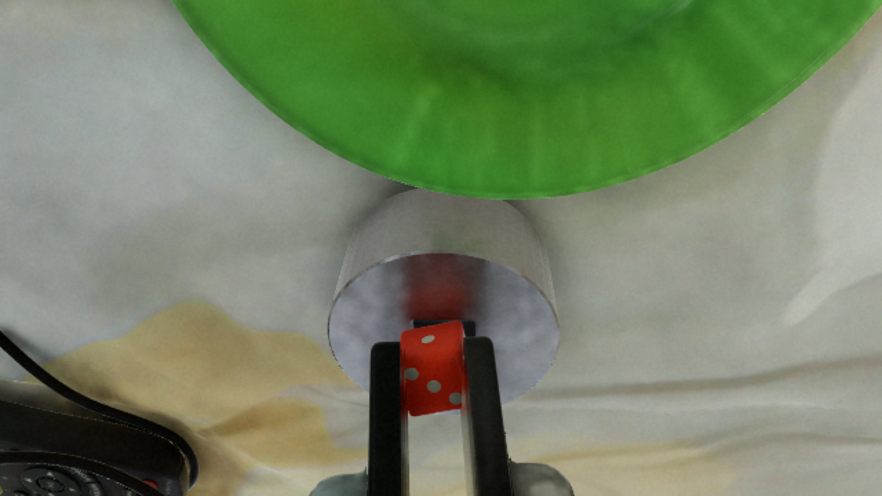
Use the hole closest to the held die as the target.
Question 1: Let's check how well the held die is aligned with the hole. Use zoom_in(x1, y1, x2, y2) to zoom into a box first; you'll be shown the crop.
zoom_in(360, 290, 520, 450)
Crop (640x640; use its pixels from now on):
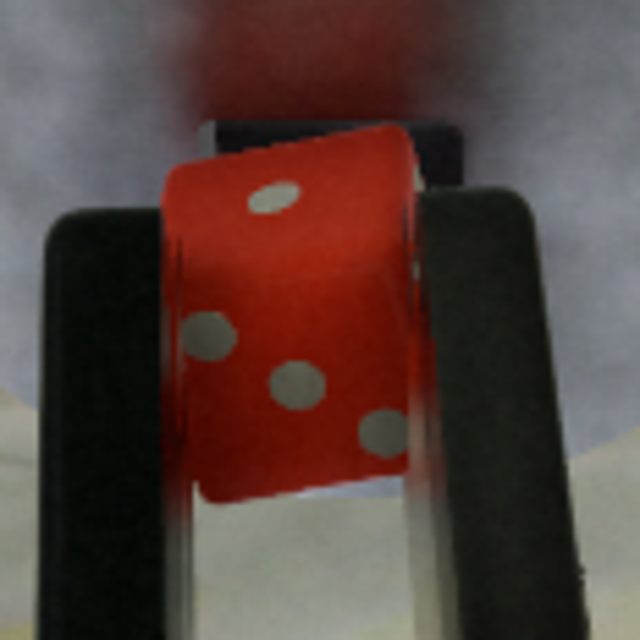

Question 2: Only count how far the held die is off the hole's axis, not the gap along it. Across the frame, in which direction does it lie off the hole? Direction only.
left

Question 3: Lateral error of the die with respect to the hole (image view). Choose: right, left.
Left

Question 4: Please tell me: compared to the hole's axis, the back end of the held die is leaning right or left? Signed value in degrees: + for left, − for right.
2

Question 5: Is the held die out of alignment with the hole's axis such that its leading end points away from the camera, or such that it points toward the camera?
away

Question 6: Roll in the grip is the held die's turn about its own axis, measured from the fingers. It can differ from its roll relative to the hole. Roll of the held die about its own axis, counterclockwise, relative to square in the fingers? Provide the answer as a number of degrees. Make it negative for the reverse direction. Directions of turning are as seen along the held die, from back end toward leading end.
13

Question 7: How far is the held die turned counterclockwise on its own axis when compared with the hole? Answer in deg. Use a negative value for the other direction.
14

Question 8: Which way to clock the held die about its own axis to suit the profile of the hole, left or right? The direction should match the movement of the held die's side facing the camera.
right

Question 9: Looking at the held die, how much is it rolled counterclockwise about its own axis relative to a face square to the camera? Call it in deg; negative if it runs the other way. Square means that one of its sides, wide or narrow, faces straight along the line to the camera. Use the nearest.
20
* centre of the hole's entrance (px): (332, 214)
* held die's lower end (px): (314, 243)
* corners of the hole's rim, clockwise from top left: (194, 117), (466, 121), (462, 305), (208, 300)
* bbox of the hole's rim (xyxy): [194, 117, 466, 305]
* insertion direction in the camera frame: [0.04, -0.60, 0.80]
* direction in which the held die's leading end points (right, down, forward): [0.06, -0.35, 0.93]
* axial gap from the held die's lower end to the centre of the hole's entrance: 2.3 mm
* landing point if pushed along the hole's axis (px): (316, 216)
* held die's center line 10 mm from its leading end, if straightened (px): (306, 368)
